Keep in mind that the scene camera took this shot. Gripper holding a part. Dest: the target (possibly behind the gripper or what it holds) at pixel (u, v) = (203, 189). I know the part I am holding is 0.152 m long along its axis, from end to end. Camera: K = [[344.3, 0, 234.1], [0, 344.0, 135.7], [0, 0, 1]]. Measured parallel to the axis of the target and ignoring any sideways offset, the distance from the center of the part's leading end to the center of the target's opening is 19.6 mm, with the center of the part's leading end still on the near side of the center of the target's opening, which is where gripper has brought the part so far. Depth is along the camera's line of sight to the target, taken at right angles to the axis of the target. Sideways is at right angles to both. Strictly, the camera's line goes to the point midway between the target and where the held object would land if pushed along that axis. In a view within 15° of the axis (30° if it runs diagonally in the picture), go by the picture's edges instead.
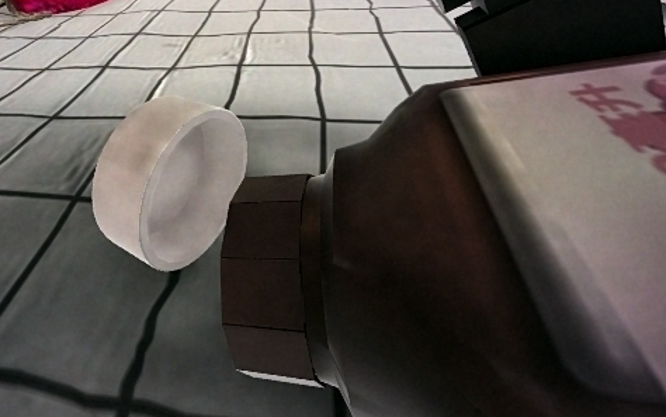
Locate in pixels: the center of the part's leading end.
(255, 267)
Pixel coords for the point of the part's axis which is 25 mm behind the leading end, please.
(414, 272)
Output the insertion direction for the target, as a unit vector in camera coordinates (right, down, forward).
[-0.83, -0.26, 0.49]
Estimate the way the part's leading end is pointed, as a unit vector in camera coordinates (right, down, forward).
[-0.93, 0.11, 0.36]
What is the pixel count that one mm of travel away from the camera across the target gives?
2.3
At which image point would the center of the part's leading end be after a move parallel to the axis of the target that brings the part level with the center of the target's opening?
(171, 223)
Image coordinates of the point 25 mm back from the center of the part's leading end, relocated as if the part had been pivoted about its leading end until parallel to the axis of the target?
(409, 348)
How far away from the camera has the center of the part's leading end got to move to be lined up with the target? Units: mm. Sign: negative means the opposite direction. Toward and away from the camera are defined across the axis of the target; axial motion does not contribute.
+5.6
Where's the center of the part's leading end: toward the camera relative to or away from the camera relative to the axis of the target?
toward
